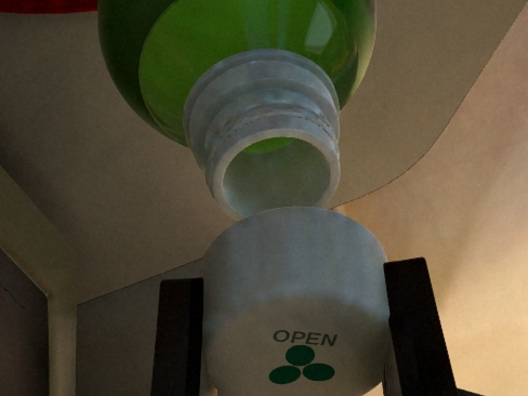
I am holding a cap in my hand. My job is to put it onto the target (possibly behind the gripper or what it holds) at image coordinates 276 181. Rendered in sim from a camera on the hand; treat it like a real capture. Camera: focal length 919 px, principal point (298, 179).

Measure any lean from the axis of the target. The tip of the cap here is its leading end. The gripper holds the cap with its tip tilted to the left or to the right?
The tip is tilted to the right.
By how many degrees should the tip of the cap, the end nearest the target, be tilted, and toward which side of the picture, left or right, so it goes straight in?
7° to the left
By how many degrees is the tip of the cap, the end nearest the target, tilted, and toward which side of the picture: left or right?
7° to the right
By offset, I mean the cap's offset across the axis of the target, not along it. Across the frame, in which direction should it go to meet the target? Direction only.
right
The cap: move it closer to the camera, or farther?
Farther
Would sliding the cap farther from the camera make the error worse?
No
